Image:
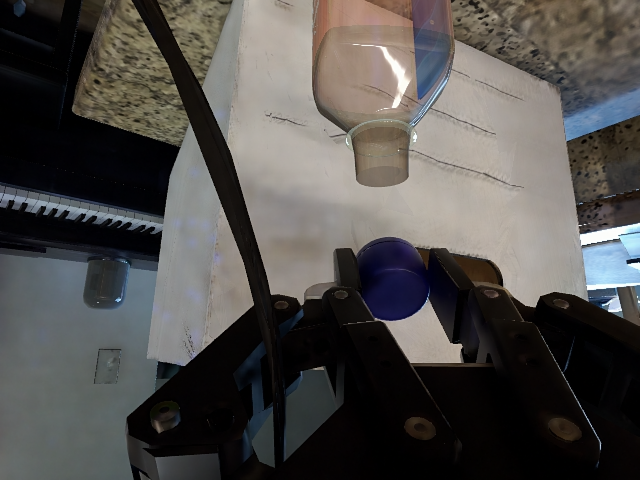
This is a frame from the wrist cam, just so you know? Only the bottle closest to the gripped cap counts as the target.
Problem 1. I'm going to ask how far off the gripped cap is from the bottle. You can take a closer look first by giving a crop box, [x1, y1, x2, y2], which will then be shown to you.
[280, 140, 500, 360]
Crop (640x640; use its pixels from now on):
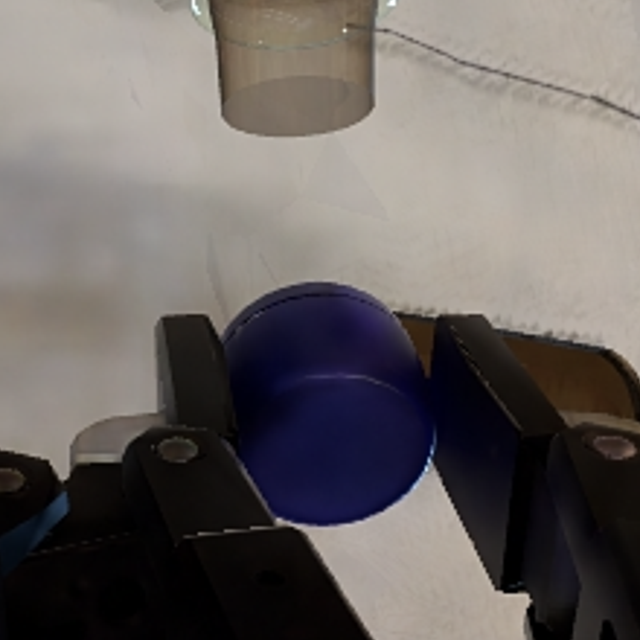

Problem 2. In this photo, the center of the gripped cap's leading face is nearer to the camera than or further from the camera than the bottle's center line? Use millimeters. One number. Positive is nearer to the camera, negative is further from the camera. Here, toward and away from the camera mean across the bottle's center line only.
-10.9

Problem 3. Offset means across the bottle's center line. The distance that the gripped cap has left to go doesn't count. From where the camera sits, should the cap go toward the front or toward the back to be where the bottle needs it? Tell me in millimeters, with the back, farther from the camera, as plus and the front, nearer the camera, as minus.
-10.9 mm

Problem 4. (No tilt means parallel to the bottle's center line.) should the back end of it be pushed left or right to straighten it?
left

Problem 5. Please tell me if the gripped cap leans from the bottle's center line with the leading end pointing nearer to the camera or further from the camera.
Further
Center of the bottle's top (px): x=297, y=109
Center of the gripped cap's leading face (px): x=309, y=362
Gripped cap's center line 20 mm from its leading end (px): x=330, y=445
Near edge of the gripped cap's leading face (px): x=295, y=280
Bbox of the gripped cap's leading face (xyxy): [212, 279, 408, 440]
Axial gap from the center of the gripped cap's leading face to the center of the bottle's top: 37.0 mm
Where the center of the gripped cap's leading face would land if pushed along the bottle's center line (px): x=301, y=137
